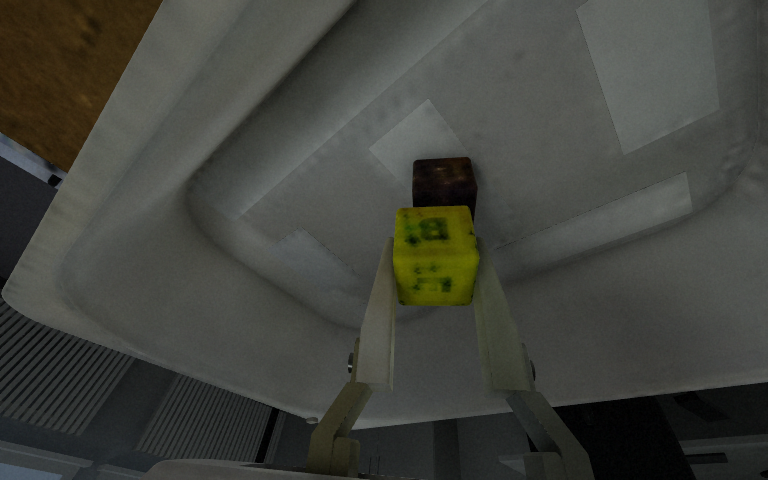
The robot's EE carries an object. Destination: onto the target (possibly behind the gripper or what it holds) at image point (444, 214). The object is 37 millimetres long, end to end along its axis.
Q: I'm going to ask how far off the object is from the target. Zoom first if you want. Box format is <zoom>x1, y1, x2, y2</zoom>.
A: <zoom>360, 160, 520, 320</zoom>
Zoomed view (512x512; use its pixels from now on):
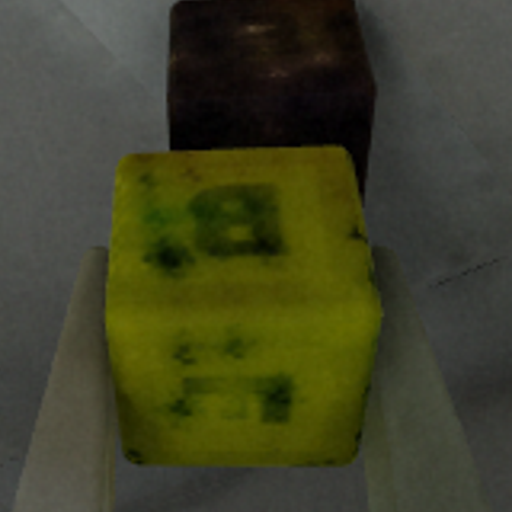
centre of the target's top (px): [269, 173]
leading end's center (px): [231, 226]
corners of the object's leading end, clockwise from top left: [117, 147], [349, 138], [331, 297], [132, 300]
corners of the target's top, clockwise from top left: [169, 97], [376, 88], [358, 242], [177, 246]
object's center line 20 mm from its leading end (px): [235, 315]
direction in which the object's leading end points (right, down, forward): [0.08, -0.71, 0.70]
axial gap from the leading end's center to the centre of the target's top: 19.4 mm
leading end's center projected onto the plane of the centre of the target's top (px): [227, 157]
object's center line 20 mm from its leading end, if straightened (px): [235, 312]
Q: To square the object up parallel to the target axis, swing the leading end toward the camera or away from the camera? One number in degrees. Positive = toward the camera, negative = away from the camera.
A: -2
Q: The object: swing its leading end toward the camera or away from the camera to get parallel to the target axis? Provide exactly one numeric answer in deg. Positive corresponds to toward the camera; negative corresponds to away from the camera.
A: -2
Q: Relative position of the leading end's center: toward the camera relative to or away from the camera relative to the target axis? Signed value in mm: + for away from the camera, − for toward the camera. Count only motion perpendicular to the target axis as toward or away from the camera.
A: -4.6
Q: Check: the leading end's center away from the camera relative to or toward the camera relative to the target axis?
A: toward
